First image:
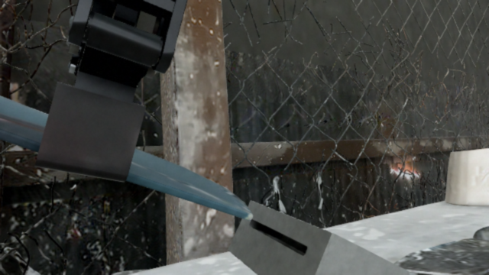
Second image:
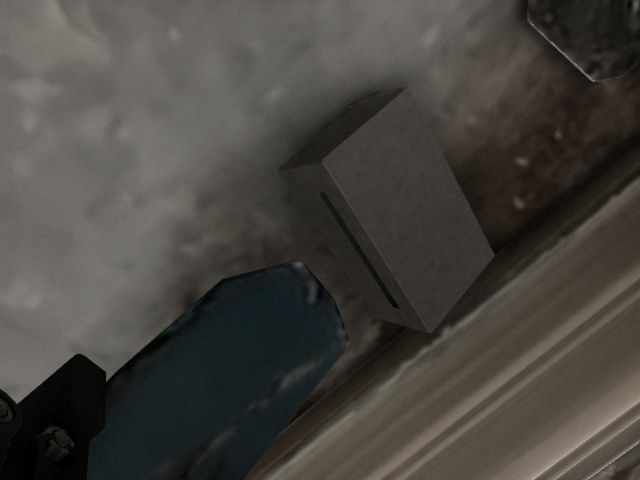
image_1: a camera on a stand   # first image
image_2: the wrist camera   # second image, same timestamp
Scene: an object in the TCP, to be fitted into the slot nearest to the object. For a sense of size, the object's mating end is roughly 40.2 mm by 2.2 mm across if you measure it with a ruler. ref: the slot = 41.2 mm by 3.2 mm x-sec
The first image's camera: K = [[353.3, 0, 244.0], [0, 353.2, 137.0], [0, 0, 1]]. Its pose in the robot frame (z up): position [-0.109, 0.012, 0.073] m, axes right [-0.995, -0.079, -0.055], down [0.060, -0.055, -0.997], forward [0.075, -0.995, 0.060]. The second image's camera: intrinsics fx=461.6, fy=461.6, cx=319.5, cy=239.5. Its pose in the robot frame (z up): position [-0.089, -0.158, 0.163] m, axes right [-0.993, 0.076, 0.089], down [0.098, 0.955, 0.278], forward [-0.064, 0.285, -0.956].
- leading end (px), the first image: [240, 201]
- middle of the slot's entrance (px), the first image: [273, 234]
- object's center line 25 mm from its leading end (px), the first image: [176, 177]
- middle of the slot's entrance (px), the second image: [361, 253]
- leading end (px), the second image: [325, 286]
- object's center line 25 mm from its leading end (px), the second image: [250, 362]
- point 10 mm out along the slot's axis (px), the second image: [336, 278]
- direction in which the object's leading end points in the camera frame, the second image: [0.69, -0.66, 0.30]
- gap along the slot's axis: 16 mm
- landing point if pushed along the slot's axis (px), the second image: [367, 244]
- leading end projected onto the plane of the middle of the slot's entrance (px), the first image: [275, 218]

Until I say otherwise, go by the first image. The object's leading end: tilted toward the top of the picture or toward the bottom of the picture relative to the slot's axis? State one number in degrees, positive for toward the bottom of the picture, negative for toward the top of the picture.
-5

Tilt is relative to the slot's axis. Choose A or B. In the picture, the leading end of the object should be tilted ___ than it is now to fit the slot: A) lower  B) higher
A

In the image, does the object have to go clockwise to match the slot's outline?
No.

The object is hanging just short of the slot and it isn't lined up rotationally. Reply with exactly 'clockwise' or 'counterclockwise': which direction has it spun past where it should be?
clockwise

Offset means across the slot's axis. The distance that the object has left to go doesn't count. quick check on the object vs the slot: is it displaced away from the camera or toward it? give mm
away from the camera, 3 mm

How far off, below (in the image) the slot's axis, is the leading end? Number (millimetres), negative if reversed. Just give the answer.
-5

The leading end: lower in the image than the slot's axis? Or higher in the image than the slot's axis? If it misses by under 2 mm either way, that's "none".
higher

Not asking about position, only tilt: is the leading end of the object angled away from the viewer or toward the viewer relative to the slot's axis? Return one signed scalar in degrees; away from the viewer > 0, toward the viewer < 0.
3

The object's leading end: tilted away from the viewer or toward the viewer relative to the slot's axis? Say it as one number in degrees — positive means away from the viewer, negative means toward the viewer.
3

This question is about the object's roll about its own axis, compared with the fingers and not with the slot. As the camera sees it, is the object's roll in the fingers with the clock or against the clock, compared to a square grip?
with the clock

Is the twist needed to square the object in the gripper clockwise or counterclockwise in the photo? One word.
counterclockwise

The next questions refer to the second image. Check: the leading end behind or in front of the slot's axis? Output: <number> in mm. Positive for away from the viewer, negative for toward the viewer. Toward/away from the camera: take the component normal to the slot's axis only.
-6

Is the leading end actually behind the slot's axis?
no
